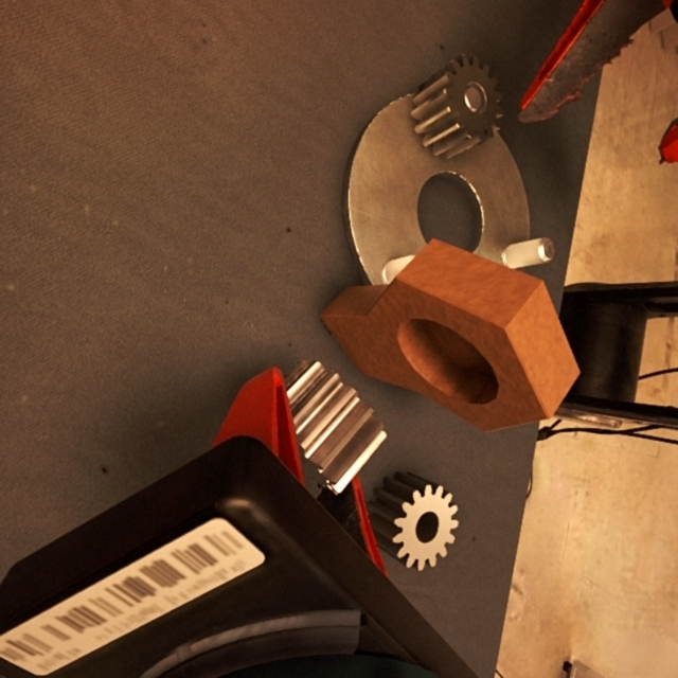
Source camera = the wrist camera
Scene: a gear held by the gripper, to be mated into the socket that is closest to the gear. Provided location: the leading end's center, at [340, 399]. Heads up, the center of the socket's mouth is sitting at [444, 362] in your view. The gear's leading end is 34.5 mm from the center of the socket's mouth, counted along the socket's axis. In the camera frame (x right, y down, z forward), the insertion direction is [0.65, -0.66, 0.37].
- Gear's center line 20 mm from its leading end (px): [303, 440]
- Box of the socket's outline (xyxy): [397, 318, 498, 403]
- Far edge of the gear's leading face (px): [333, 412]
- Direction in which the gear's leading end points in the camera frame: [0.65, -0.66, 0.37]
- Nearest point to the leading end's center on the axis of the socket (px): [387, 431]
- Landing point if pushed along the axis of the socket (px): [397, 337]
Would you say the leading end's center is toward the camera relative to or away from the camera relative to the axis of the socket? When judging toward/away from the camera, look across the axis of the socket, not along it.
Away
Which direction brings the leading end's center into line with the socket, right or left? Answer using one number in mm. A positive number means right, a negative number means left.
19.8
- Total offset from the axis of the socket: 21.8 mm
